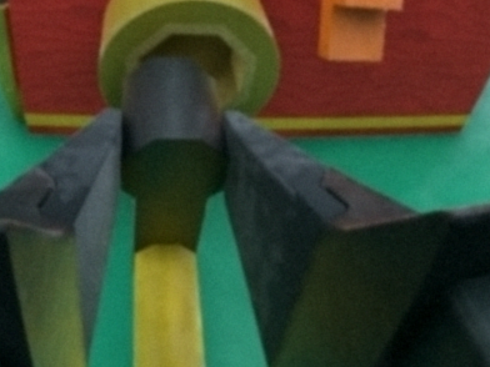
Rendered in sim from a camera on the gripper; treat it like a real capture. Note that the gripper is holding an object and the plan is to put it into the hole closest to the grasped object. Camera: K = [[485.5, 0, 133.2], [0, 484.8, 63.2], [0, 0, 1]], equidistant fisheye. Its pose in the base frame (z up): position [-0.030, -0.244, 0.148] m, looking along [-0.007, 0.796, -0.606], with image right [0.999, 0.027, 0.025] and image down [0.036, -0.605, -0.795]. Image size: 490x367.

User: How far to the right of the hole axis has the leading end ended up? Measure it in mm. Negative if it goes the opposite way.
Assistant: -6

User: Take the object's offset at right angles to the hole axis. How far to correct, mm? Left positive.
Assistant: -6 mm

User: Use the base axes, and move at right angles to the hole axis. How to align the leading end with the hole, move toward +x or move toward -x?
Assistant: +x

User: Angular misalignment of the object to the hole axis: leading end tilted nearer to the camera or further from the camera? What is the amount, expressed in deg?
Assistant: further, 1 degree

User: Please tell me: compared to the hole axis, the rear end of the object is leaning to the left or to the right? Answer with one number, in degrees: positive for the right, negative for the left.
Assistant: 1

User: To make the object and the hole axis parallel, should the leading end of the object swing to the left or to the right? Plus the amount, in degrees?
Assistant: right, 1 degree

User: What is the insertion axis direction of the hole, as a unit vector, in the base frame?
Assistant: [-0.01, 1.00, 0.00]

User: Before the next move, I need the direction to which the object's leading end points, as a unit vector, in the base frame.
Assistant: [-0.02, 1.00, -0.03]

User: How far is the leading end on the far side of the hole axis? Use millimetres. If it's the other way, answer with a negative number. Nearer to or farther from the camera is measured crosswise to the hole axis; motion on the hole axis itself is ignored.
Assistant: -2

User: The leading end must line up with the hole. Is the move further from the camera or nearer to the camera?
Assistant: further

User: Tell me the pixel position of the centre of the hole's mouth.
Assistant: (190, 78)

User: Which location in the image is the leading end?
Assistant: (167, 93)

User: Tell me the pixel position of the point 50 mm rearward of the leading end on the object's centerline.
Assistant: (181, 275)

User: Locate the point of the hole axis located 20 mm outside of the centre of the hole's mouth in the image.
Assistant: (197, 134)

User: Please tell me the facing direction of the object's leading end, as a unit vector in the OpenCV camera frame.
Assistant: [0.00, -0.58, 0.81]

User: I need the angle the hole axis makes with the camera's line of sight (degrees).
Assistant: 39 degrees

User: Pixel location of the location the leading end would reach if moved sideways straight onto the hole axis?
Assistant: (192, 96)

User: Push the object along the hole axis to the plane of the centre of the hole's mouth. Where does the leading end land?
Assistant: (166, 75)

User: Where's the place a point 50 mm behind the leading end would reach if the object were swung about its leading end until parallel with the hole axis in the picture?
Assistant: (178, 279)
